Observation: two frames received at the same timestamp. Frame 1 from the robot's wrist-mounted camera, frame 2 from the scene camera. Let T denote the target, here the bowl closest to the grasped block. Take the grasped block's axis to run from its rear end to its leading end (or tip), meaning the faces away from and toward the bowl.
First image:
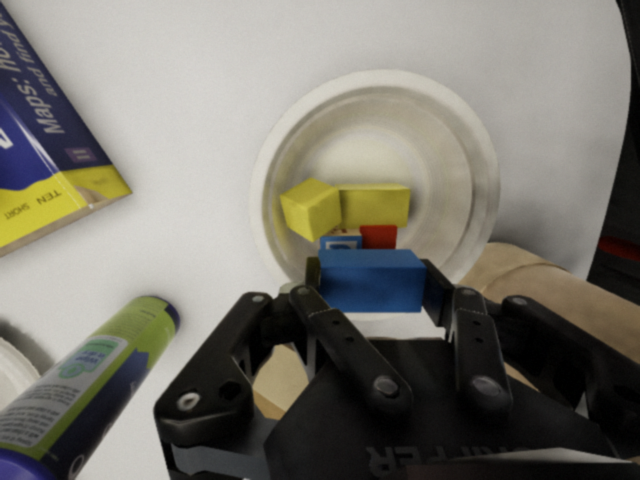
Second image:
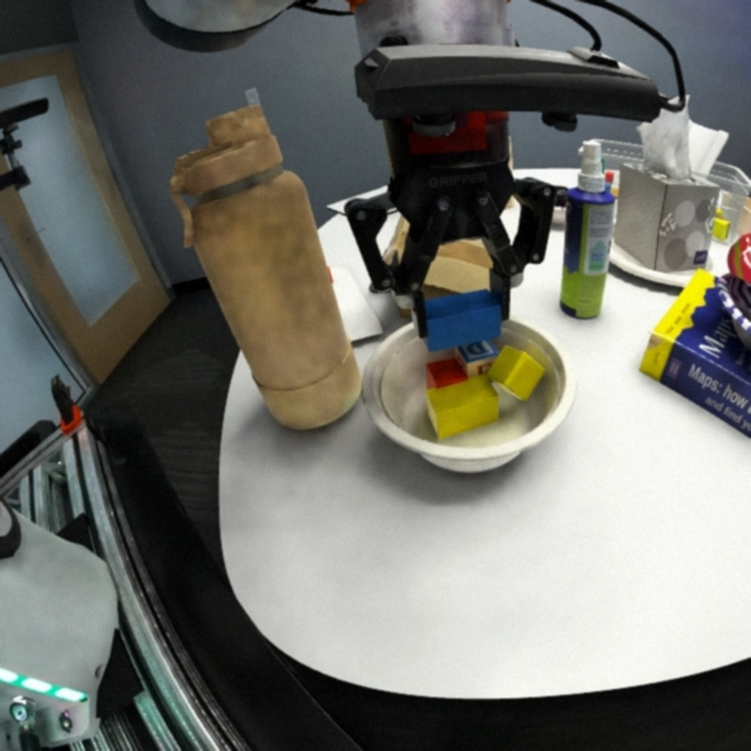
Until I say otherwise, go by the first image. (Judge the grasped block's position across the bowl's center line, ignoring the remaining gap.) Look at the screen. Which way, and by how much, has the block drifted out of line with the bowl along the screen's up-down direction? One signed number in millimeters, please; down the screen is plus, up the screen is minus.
+36.4 mm
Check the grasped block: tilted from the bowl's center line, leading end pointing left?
No
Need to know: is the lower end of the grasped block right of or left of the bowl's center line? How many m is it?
Left, 0.0068 m
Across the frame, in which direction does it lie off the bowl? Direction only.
left
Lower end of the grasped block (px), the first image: (363, 269)
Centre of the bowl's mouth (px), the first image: (376, 212)
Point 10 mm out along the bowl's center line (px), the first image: (380, 216)
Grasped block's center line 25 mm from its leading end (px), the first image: (370, 287)
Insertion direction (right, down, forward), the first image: [-0.05, -0.31, 0.95]
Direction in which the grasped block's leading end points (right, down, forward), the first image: [0.00, -0.32, 0.95]
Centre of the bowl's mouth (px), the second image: (468, 368)
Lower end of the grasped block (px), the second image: (459, 334)
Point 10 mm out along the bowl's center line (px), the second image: (468, 357)
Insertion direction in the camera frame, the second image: [0.19, 0.74, 0.65]
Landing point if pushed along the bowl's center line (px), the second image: (459, 338)
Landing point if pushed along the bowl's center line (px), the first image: (362, 267)
